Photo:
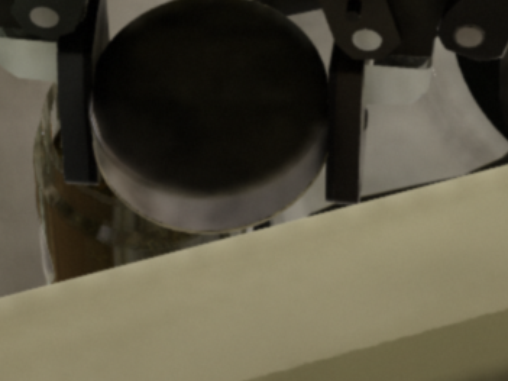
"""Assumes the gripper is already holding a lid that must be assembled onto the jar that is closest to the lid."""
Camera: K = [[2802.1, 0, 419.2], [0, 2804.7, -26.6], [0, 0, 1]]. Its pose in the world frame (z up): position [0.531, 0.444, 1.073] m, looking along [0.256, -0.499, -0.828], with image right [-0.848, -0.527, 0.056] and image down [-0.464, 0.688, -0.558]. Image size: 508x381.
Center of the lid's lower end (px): [213, 129]
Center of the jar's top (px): [142, 119]
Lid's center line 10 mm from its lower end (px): [209, 102]
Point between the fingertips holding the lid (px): [217, 170]
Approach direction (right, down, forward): [-0.06, 0.56, 0.83]
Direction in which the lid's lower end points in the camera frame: [0.01, 0.56, 0.83]
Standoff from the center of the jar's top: 21.1 mm
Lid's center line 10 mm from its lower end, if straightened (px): [212, 102]
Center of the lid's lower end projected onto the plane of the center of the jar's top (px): [213, 184]
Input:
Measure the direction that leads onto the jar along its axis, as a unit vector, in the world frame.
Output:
[0.00, 0.00, -1.00]
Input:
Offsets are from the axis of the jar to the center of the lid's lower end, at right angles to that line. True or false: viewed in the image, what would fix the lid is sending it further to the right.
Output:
False
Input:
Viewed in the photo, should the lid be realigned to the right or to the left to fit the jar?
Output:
Left
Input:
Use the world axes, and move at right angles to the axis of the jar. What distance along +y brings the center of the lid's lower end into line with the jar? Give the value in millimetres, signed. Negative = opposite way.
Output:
-4.4
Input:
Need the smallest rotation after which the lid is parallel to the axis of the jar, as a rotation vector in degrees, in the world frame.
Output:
[2, -3, 0]
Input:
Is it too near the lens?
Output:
Yes
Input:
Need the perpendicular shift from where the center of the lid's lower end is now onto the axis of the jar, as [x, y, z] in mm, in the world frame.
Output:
[20.0, -4.4, 0.0]
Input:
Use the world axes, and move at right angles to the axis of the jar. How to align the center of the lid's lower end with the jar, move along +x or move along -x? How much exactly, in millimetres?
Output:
+x, 20.0 mm
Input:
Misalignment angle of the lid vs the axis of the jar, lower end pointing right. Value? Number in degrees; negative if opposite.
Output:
4
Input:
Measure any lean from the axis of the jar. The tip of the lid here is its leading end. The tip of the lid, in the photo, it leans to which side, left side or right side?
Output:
right
